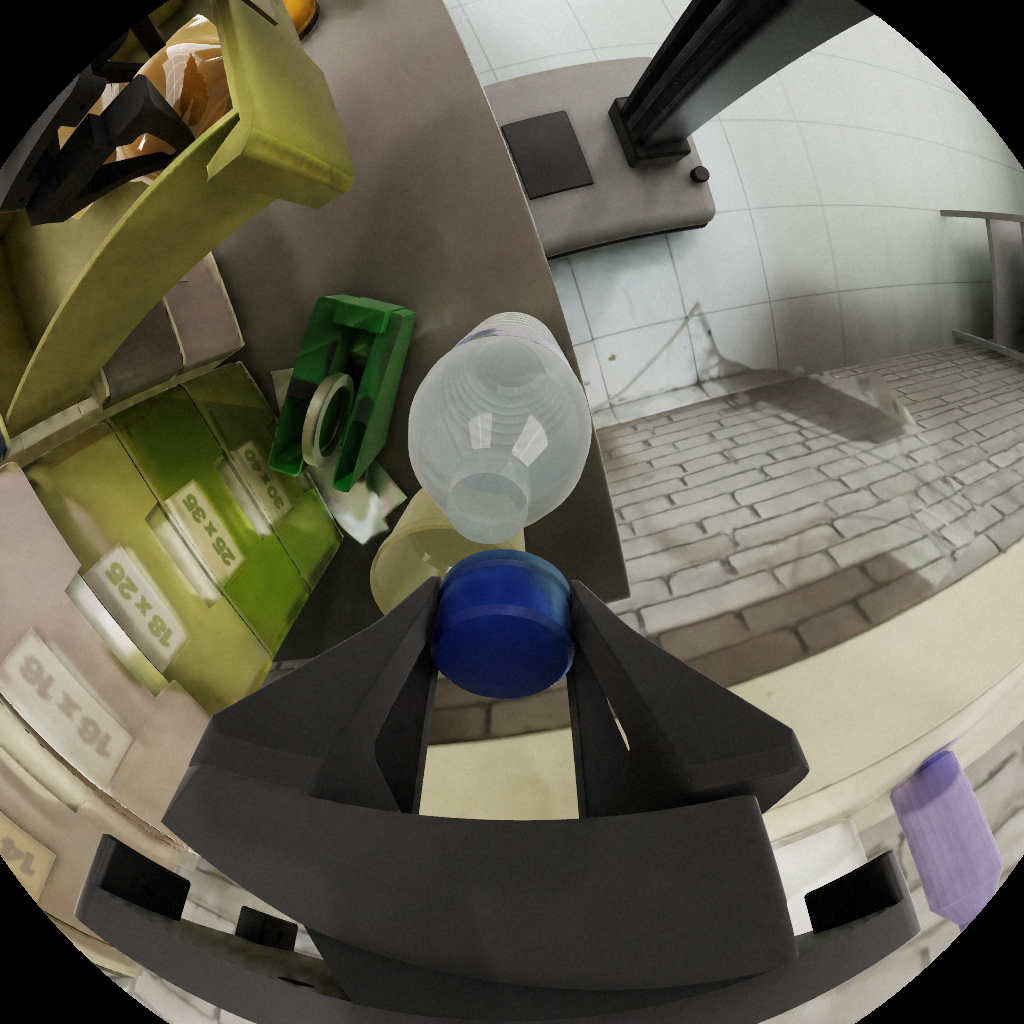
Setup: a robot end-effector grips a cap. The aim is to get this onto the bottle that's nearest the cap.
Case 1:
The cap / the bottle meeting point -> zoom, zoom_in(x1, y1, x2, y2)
zoom_in(340, 400, 670, 730)
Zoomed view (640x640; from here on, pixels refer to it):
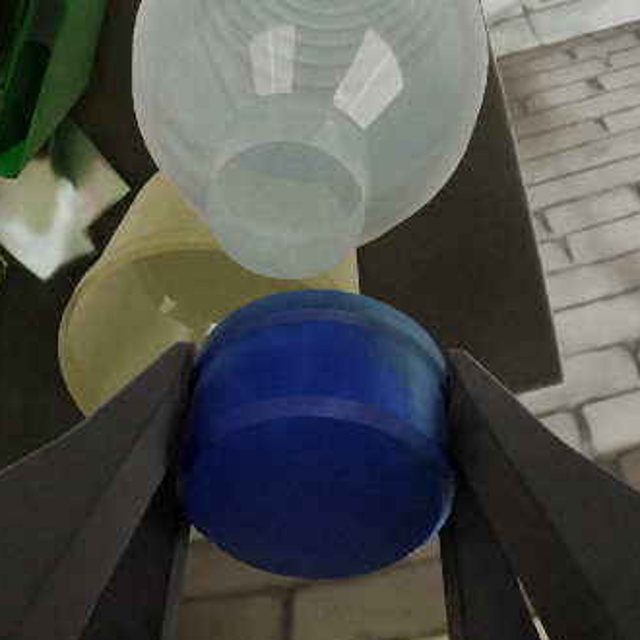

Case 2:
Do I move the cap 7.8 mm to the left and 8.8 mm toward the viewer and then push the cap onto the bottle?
Yes. It's already straight, so go ahead.

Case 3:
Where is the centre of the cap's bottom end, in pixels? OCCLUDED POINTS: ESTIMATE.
(319, 394)

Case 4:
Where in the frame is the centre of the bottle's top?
(285, 213)

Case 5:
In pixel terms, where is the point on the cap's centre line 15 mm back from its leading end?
(315, 476)

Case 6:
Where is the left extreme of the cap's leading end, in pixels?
(190, 381)

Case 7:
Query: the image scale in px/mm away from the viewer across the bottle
5.3

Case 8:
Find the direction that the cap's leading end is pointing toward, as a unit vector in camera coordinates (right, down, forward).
[0.02, -0.50, 0.87]

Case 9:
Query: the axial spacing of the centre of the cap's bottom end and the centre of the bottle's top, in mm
32.5 mm

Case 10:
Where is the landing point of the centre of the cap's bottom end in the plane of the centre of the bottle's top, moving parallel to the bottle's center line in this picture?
(327, 263)

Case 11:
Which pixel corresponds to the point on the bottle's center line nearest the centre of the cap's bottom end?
(266, 339)
